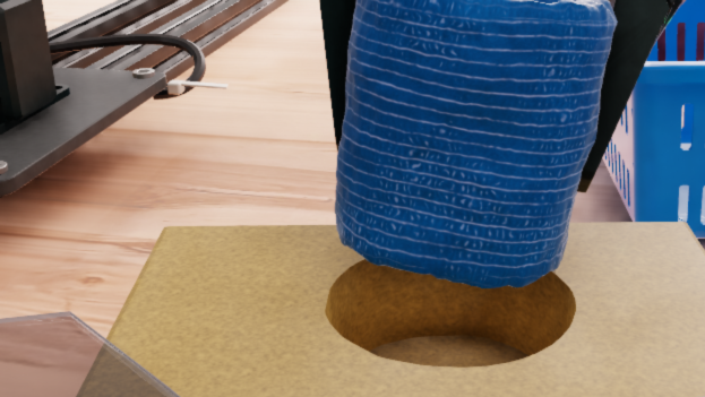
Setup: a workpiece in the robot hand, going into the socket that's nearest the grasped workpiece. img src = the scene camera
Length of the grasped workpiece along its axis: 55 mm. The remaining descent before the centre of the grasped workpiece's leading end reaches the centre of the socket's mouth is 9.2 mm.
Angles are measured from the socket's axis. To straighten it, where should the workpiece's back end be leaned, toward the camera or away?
It should be leaned toward the camera.
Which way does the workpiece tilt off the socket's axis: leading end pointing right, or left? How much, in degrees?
Left, 7°
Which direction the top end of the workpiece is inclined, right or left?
It is inclined to the right.
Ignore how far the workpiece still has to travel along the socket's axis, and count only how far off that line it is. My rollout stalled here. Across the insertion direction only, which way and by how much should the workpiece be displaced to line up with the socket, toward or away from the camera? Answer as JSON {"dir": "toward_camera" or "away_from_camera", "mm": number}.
{"dir": "toward_camera", "mm": 6}
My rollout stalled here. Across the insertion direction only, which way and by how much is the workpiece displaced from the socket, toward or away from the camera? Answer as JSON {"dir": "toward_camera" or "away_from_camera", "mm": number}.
{"dir": "away_from_camera", "mm": 6}
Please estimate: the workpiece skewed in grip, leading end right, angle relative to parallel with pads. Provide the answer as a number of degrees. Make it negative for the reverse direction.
0
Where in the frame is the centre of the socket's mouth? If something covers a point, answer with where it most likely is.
[448, 297]
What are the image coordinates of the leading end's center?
[447, 244]
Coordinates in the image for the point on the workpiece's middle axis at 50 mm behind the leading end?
[483, 4]
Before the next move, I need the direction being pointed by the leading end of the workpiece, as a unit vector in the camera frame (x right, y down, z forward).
[-0.11, 0.94, 0.32]
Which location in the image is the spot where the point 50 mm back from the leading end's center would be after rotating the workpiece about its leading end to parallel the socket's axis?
[450, 7]
